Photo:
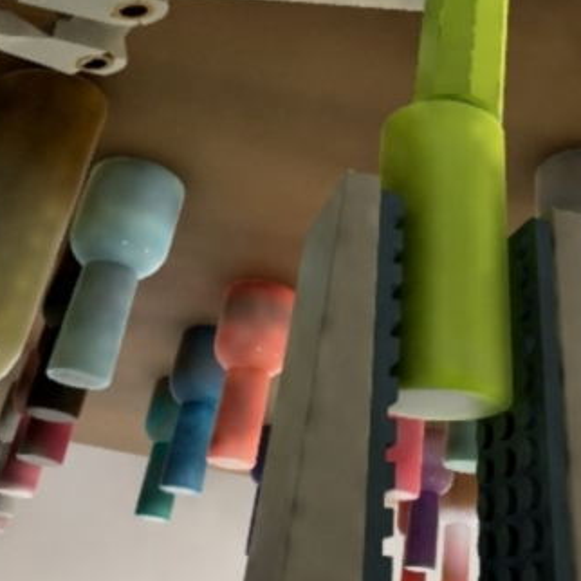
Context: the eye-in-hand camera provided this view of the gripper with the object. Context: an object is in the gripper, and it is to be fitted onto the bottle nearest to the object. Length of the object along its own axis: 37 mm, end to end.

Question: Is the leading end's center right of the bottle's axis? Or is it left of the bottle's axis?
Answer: left
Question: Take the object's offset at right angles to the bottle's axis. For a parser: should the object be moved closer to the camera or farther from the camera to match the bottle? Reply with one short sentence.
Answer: It should be moved farther from the camera.
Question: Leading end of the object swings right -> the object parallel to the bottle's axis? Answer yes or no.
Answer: yes
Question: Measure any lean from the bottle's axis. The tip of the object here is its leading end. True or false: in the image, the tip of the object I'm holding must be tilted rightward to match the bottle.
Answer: True
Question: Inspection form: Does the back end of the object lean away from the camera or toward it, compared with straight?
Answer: The back end leans 3° away from the camera.
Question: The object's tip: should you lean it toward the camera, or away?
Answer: away
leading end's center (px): (442, 130)
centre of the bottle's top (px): (457, 119)
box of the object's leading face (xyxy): [382, 97, 503, 159]
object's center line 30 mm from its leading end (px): (438, 348)
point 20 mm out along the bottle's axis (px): (447, 248)
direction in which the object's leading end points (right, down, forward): [0.04, -0.85, 0.52]
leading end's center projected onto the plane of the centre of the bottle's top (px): (444, 111)
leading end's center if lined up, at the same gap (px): (455, 137)
